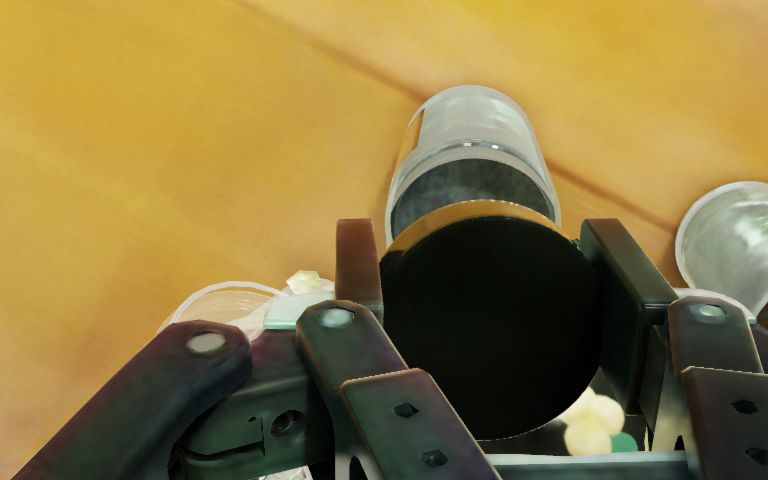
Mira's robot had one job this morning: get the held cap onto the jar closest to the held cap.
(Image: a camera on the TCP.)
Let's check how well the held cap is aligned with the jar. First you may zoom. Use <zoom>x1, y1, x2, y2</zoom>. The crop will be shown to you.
<zoom>360, 80, 760, 480</zoom>
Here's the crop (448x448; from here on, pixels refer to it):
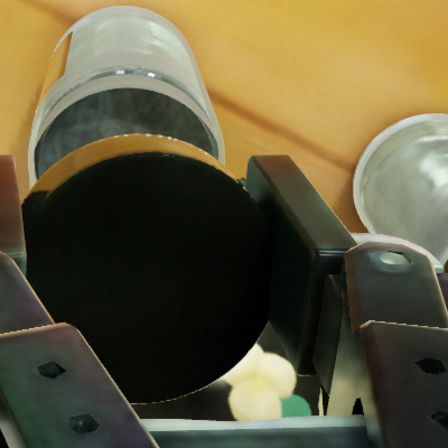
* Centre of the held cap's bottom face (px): (134, 256)
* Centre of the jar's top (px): (126, 169)
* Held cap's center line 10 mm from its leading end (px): (143, 277)
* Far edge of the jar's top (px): (129, 250)
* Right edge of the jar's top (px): (215, 165)
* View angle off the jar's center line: 19°
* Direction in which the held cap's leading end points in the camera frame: [-0.05, -0.28, 0.96]
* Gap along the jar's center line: 34.4 mm
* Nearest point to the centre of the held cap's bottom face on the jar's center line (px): (128, 233)
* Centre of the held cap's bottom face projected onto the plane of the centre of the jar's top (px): (130, 189)
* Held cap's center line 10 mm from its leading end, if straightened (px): (135, 280)
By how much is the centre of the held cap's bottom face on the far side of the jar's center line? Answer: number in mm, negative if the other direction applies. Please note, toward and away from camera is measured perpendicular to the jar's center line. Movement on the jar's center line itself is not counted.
4.4
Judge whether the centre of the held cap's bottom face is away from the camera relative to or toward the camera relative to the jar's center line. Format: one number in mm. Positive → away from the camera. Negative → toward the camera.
4.4
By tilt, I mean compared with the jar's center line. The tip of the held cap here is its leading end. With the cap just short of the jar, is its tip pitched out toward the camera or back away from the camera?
Back away from the camera
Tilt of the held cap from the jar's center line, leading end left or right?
Left
